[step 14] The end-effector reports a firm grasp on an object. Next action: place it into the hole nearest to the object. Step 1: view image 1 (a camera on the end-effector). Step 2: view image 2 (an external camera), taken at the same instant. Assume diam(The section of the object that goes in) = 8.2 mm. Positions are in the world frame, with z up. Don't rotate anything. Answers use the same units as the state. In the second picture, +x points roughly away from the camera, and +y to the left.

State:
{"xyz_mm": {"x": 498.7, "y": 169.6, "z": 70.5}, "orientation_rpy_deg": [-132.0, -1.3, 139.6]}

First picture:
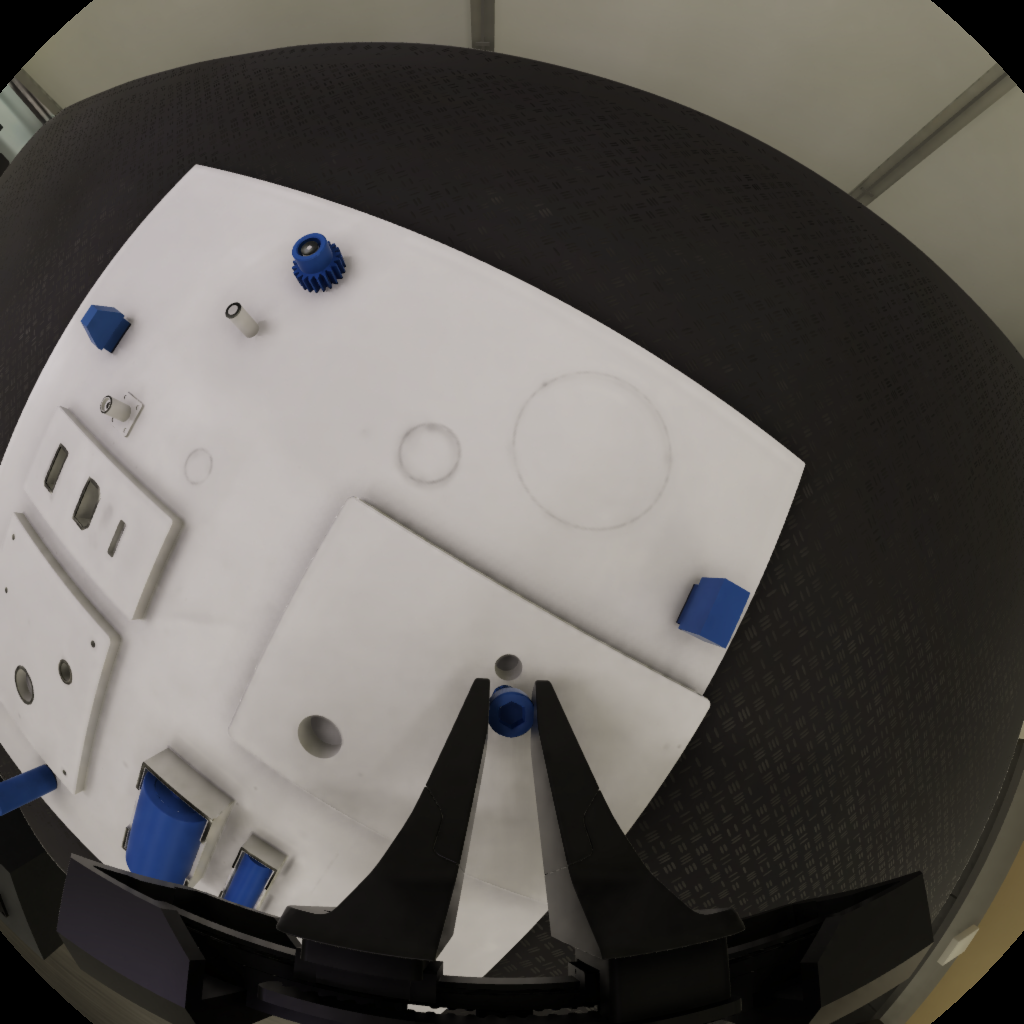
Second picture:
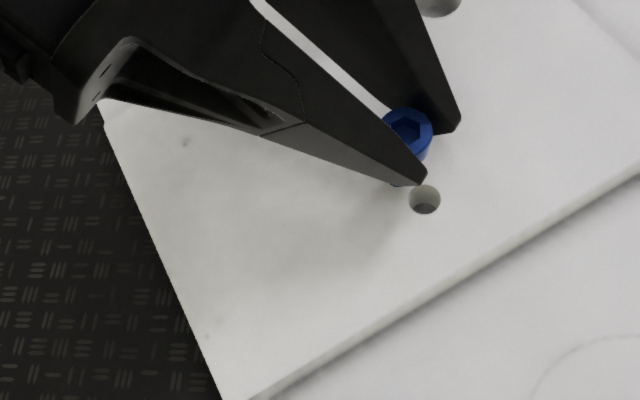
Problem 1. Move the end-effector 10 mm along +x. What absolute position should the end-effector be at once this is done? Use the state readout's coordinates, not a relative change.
{"x": 508.7, "y": 169.6, "z": 70.5}
